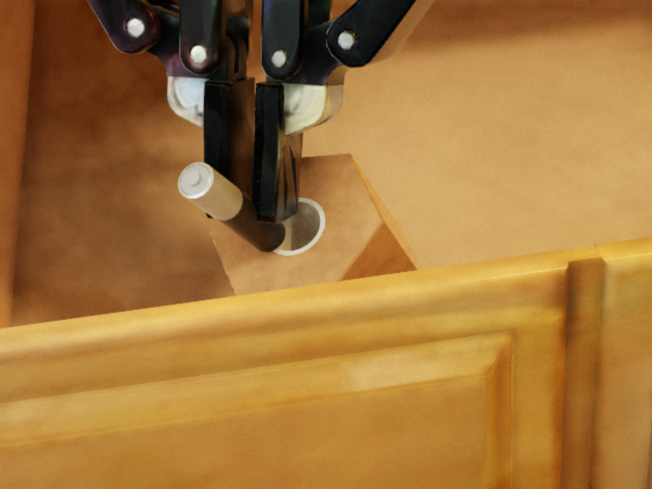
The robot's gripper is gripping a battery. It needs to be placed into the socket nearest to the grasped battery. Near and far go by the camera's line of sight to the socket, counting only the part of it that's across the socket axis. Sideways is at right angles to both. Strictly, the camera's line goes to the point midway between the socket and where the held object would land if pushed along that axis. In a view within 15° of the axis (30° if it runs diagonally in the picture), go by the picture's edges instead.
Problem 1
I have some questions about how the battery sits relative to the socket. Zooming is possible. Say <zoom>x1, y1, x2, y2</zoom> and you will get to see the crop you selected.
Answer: <zoom>200, 160, 370, 330</zoom>
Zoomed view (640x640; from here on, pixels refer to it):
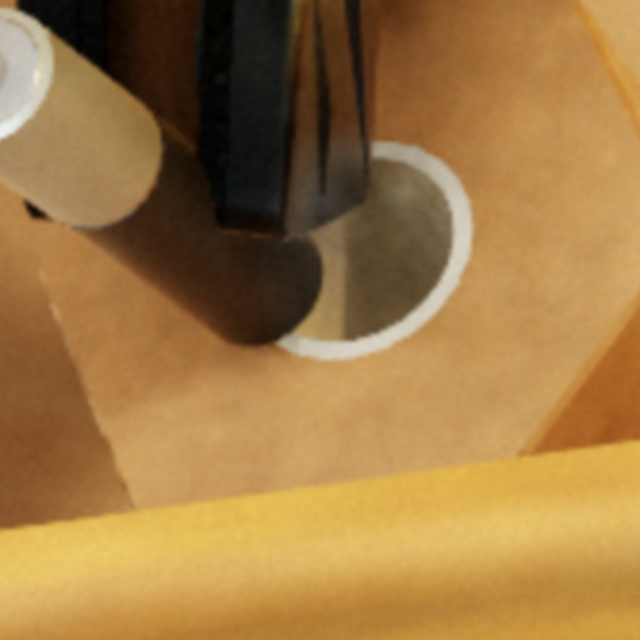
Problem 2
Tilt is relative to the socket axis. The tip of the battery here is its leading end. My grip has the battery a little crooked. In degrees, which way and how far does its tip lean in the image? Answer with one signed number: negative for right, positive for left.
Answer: -7°
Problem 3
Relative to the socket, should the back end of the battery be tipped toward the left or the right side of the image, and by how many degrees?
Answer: Toward the right side, 7 degrees
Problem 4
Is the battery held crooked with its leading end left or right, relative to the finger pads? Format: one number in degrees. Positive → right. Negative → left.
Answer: 10
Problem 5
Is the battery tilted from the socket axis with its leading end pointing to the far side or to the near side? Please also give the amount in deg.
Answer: Far side, 6°
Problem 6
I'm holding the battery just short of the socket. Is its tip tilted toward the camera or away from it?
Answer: Away from the camera.
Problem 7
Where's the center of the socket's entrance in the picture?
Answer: [354, 249]
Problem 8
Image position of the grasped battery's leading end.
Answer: [263, 285]
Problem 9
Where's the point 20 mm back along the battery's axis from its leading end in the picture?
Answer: [137, 190]
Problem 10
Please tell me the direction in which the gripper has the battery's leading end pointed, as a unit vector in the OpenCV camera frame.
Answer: [0.41, 0.33, 0.85]
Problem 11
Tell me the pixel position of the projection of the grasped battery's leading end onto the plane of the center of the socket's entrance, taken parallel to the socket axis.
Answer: [266, 290]
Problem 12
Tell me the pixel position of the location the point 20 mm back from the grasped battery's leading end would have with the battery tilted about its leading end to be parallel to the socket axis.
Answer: [151, 150]
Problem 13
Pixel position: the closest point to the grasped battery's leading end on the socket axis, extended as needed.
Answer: [351, 244]
